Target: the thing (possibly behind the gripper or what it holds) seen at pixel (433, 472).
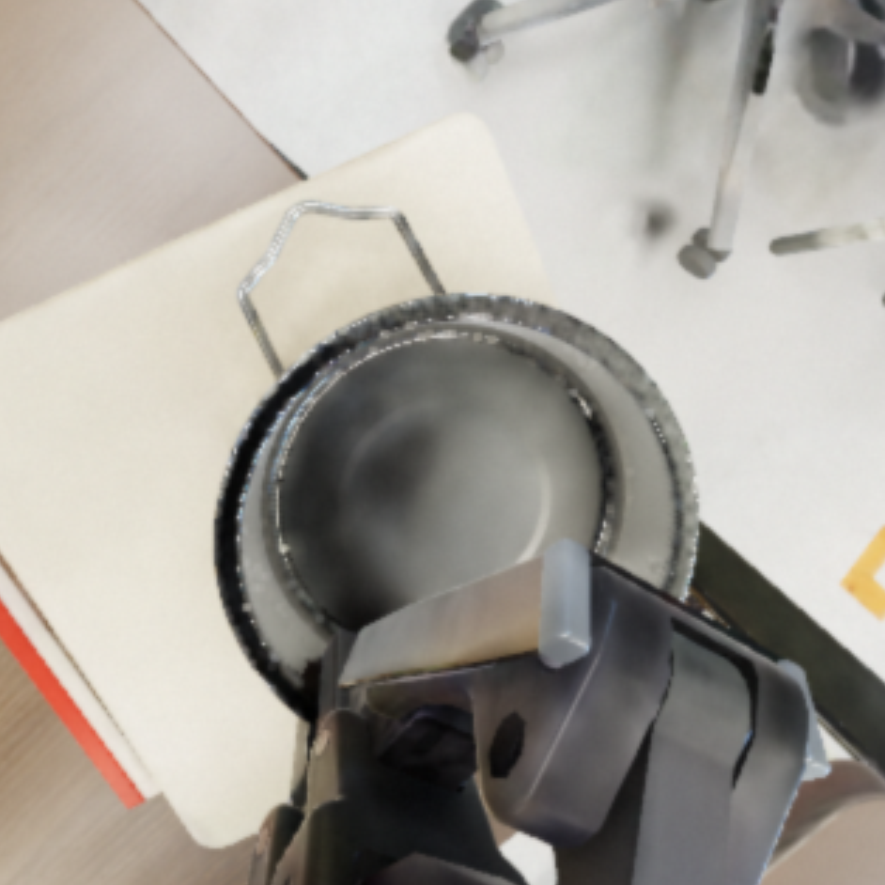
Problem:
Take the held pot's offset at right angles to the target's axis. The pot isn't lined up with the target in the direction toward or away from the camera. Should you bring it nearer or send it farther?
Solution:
Nearer
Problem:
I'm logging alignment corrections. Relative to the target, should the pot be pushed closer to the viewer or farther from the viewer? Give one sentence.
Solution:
It should be pushed closer to the viewer.
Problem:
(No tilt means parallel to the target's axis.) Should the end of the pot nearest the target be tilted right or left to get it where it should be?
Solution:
right
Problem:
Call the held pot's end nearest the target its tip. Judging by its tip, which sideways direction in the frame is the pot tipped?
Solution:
Left
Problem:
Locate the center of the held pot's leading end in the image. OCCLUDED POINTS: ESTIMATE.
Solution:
(446,503)
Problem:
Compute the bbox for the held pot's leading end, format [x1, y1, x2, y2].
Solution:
[269, 328, 609, 661]
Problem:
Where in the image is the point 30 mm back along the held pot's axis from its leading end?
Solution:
(469,544)
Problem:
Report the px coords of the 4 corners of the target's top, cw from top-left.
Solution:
(109,268), (479,95), (695,637), (396,777)
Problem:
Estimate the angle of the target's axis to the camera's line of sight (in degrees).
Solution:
15°
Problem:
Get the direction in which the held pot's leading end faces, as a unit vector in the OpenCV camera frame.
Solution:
[-0.15, -0.18, 0.97]
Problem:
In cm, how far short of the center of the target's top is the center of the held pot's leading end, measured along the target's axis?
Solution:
Unclear from this far: probably 0 to 0.9 cm. A closer look would settle it.
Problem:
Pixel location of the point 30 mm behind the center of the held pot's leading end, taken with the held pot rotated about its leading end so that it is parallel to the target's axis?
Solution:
(461,547)
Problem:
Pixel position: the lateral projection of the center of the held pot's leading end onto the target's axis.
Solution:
(434,475)
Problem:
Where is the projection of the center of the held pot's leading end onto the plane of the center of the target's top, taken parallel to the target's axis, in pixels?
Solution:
(445,499)
